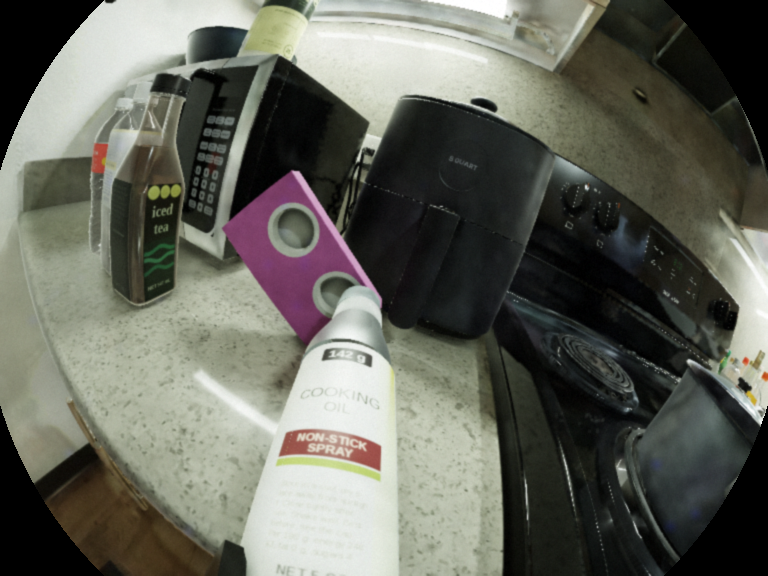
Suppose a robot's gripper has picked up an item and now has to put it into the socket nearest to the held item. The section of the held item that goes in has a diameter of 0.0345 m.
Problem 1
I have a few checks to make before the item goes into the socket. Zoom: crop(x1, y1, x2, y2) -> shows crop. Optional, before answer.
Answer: crop(280, 240, 480, 440)
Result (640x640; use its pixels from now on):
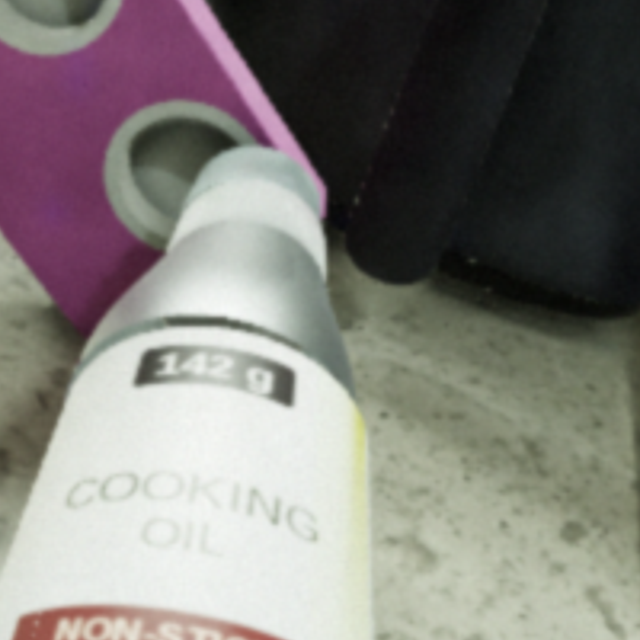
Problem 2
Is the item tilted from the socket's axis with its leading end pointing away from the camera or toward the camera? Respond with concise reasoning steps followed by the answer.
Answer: Leading end at (256, 203)
50 mm back along its center line: (235, 314)
If it were straight, that would be at (236, 303)
The difference has a component of 11.6 px away from the camera
At about 4.07 px/mm, that's 11.6 / 4.07 = 2.9 mm
Its rear end leans asin(2.9 / 50) = 3° that way, so its leading end points toward the camera
Answer: toward
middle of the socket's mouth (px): (185, 181)
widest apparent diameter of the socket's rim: 138 px
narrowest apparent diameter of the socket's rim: 123 px
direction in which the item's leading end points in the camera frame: [0.01, -0.42, 0.91]
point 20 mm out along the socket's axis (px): (173, 213)
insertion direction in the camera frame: [0.01, -0.36, 0.93]
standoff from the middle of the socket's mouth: 8.0 mm
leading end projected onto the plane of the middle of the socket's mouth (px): (258, 190)
